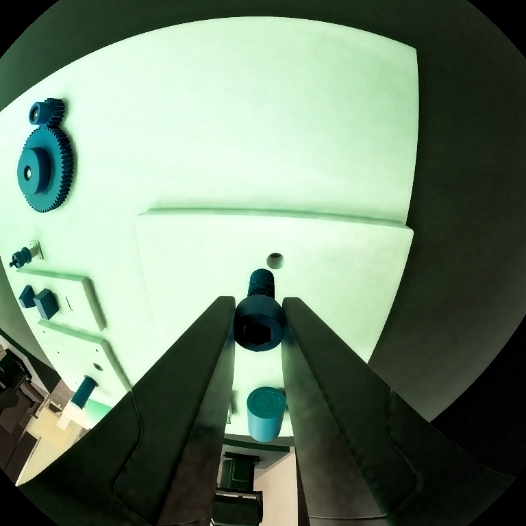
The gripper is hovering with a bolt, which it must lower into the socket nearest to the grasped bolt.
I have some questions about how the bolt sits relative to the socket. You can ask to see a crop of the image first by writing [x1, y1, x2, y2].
[180, 190, 350, 360]
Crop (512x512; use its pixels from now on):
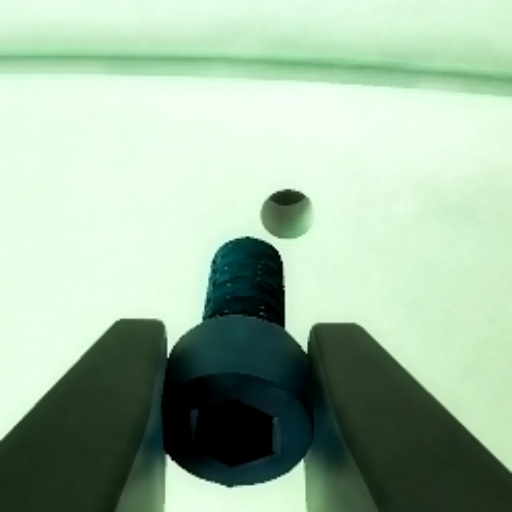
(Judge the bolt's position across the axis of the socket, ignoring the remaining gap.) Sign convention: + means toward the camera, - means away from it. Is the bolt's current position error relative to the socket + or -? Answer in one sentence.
The error is +.
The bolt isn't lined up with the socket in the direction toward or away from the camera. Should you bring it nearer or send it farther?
Farther
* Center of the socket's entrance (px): [288, 215]
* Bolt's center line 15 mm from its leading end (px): [240, 341]
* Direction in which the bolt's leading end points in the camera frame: [0.04, -0.43, 0.90]
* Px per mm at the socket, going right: 6.0
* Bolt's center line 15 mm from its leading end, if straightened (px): [242, 341]
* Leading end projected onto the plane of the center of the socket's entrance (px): [254, 160]
